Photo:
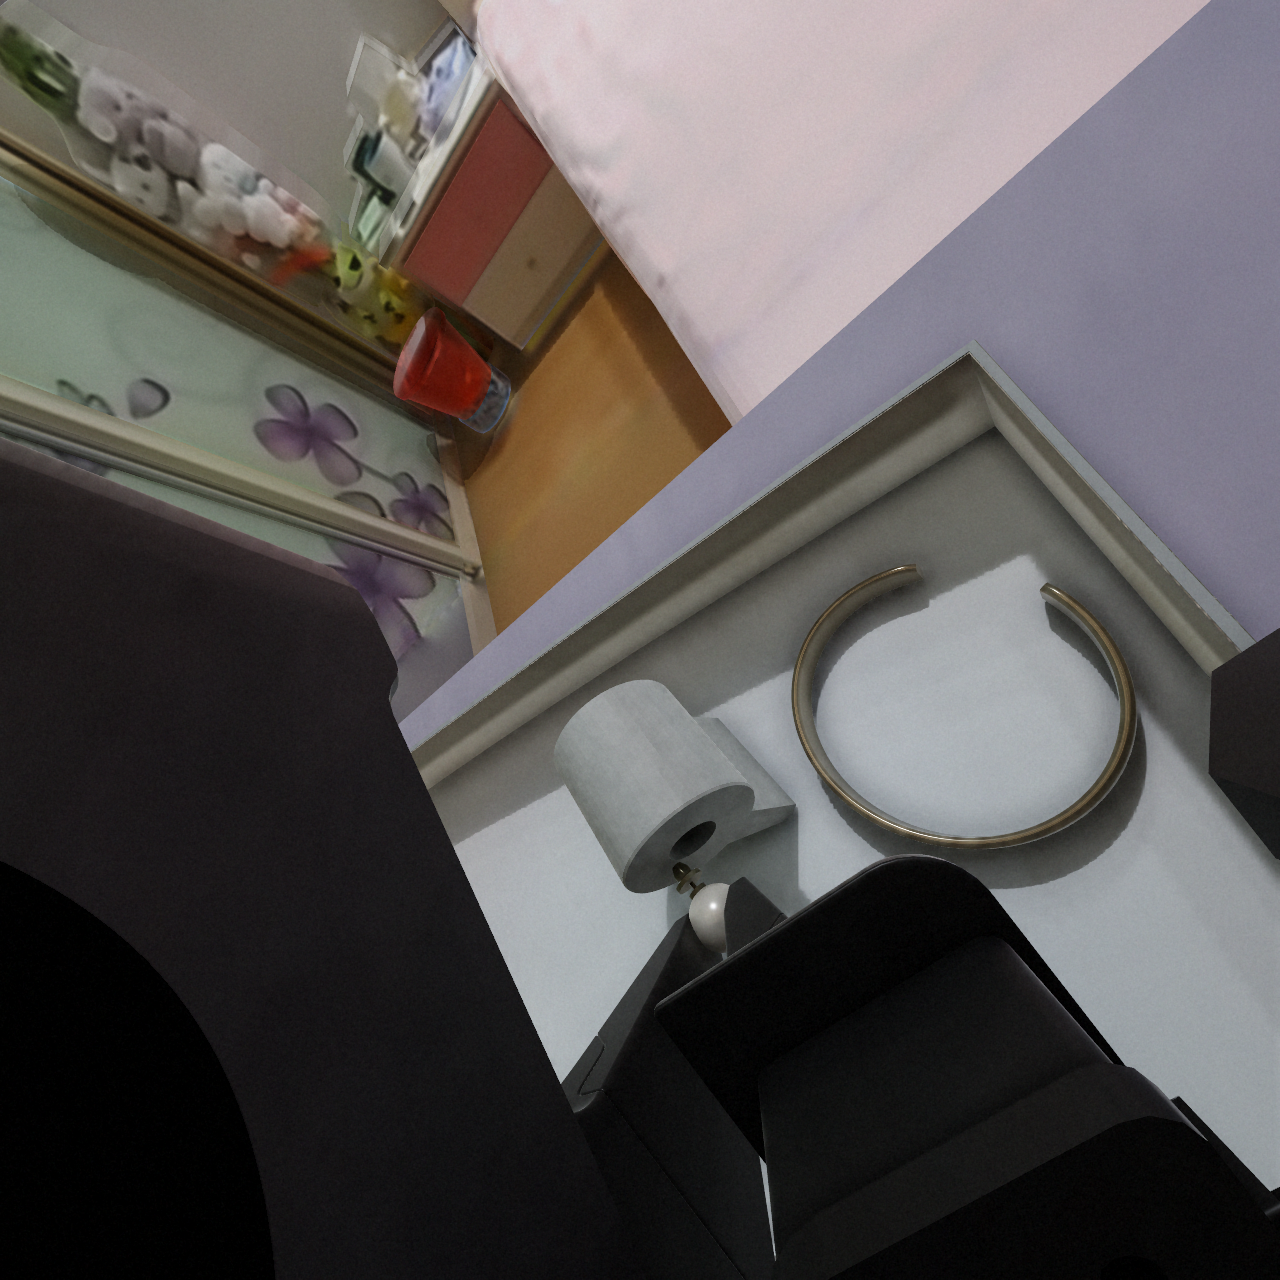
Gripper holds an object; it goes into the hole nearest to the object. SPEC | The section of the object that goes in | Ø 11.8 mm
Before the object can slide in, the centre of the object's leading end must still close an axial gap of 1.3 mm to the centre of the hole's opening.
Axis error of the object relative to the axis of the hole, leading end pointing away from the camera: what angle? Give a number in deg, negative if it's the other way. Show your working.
If it were straight, the object would be seen about 71° from end-on
It's seen about 74° from end-on
Its tail end leans 74 - 71 = 3° further from the camera, so its leading end points nearer to the camera
Answer: -3
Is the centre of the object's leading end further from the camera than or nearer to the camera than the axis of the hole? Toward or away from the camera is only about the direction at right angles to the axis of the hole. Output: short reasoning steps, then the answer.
Leading end at (675, 865), hole at (693, 840)
Gap along the axis ≈ 1.3 mm
Pushed straight in, it lands at (672, 860)
Its miss has a component of 2.8 px further from the camera
Scale that way ≈ 1.62 px/mm
Offset = 2.8 / 1.62 = 1.7 mm
Answer: further
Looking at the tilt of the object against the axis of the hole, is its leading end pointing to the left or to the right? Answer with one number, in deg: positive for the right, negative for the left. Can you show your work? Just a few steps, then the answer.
Leading end at (675, 865)
10 mm back along its center line: (706, 901)
If it were straight, that would be at (702, 904)
The difference has a component of 5.7 px to the right
At about 4.81 px/mm, that's 5.7 / 4.81 = 1.2 mm
Its tail end leans asin(1.2 / 10) = 7° that way, so its leading end points to the left
Answer: -7
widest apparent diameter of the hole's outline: 57 px
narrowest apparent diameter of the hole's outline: 21 px
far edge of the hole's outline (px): (698, 849)
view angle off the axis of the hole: 70°
